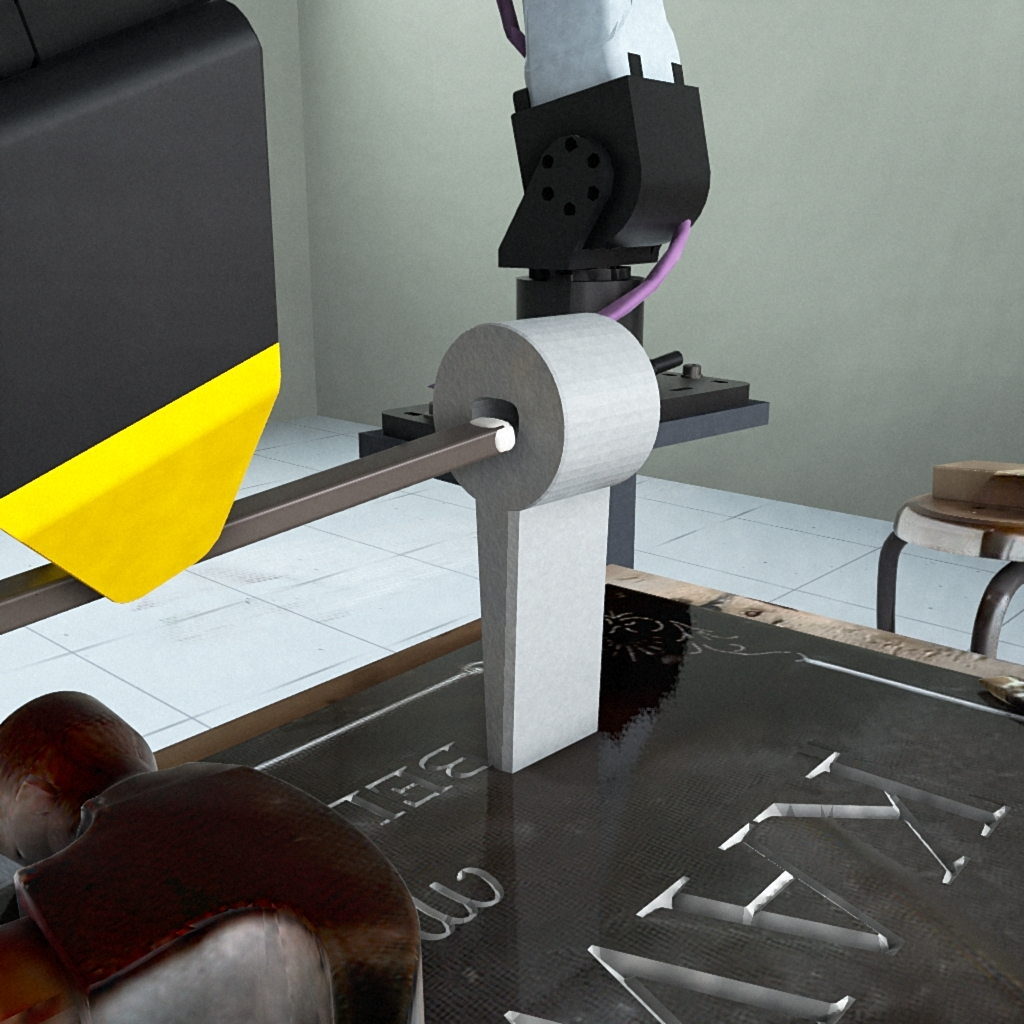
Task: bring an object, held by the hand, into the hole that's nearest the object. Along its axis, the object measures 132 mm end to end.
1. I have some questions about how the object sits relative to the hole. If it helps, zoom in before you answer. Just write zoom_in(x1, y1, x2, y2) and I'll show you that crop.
zoom_in(320, 310, 630, 620)
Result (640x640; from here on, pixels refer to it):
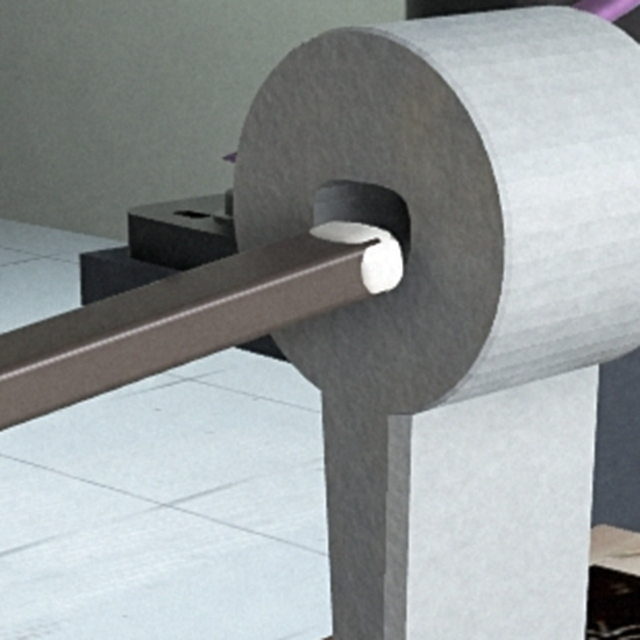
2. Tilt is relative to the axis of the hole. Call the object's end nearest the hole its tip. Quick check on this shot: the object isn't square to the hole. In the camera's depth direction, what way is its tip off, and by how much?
Toward the camera, 9°
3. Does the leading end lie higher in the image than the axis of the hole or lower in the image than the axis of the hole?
Lower
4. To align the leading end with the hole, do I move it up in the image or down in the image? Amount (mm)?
2.2 mm up
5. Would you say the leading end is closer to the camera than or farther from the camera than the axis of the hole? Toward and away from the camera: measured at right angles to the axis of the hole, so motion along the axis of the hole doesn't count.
Closer
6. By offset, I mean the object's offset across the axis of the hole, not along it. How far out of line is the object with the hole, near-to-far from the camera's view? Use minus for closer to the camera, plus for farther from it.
-3.9 mm
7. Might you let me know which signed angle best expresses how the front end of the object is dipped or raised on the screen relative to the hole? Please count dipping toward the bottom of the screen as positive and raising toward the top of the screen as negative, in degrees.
-7°
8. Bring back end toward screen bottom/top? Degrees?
Toward screen top, 7°
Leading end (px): [373, 251]
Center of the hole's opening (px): [361, 225]
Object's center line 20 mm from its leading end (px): [168, 323]
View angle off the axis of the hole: 46 deg
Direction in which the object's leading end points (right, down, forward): [0.77, -0.31, 0.55]
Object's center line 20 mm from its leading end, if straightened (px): [184, 289]
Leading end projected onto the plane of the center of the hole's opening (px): [399, 245]
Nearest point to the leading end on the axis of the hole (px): [335, 230]
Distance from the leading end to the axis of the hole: 4.5 mm
